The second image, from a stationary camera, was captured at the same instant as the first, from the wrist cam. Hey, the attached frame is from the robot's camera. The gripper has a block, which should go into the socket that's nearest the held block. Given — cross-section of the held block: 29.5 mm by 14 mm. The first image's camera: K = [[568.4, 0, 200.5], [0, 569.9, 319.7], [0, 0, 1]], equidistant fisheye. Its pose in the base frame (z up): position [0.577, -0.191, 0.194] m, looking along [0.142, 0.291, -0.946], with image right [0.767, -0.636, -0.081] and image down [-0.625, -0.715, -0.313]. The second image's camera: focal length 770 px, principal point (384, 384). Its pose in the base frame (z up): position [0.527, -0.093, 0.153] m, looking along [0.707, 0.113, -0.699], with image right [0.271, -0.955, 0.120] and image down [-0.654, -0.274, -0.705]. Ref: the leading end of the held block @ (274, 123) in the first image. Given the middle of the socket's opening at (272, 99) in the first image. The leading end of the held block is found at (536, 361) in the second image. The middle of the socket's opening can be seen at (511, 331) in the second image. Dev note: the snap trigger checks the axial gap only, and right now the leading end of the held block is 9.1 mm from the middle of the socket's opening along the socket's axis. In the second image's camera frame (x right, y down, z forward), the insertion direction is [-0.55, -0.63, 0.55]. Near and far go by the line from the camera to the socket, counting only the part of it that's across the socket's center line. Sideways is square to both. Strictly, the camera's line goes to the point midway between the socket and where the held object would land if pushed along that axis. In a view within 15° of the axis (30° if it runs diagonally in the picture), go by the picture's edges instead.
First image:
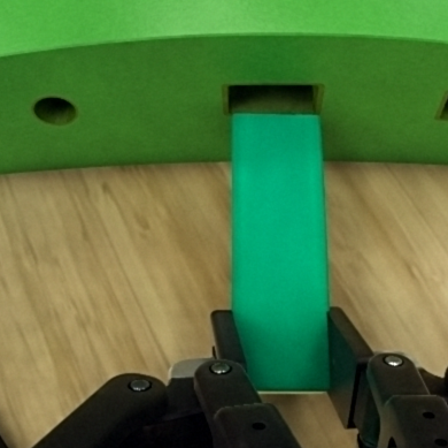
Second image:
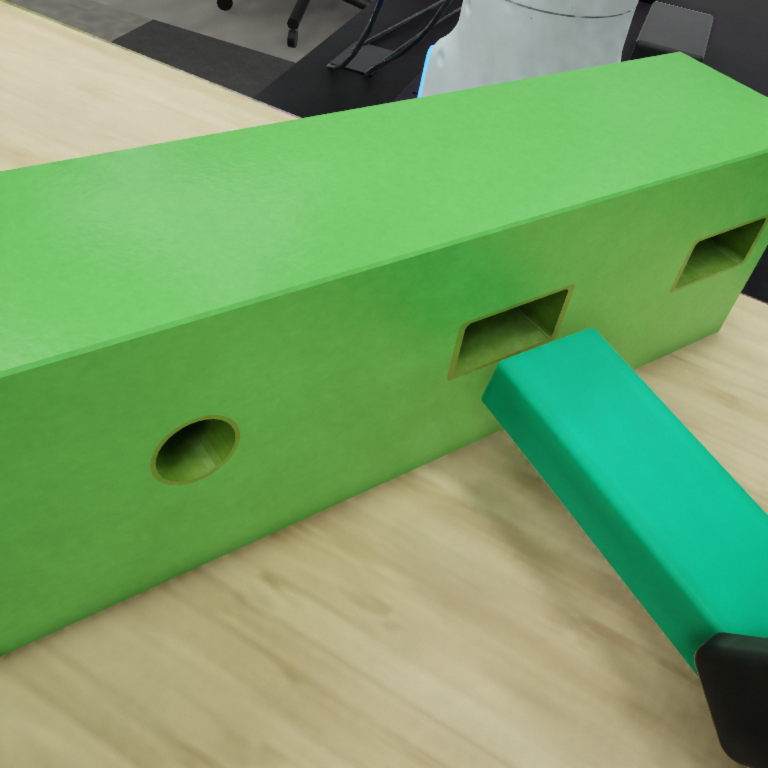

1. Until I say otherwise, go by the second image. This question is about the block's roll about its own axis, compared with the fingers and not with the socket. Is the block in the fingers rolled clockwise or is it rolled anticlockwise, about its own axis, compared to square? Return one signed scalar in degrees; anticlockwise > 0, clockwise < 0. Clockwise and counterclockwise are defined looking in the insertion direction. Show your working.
Across its leading end, its midline runs from (487, 380) to (581, 344)
Square in the fingers, that would run from (489, 375) to (578, 348)
So it's rolled about 6° anticlockwise
Final answer: 6
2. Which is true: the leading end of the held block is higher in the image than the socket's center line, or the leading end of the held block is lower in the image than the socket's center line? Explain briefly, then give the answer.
Leading end at (536, 361), socket at (511, 331)
Gap along the axis ≈ 9.1 mm
Pushed straight in, it lands at (511, 337)
Its miss has a component of 4.6 px toward the bottom of the picture
Scale that way ≈ 4.31 px/mm
Offset = 4.6 / 4.31 = 1.1 mm
Final answer: lower
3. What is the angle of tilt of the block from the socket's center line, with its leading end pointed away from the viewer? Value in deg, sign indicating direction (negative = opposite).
-5
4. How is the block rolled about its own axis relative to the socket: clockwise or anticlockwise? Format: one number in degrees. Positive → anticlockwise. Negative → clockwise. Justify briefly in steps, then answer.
Across its leading end, its midline runs from (487, 380) to (581, 344)
Matched to the socket, that would run from (486, 381) to (582, 343)
So it's rolled about 1° clockwise
Final answer: -1
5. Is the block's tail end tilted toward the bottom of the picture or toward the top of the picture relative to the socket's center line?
down
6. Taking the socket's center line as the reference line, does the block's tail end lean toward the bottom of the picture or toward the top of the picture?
down
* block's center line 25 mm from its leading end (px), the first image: (277, 189)
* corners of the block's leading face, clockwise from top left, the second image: (497, 359), (594, 323), (570, 362), (477, 399)
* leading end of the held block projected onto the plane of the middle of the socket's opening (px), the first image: (273, 103)
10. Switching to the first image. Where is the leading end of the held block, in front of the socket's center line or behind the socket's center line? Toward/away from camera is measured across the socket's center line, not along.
behind
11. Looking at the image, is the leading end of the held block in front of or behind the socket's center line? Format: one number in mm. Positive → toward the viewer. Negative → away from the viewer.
-1.9
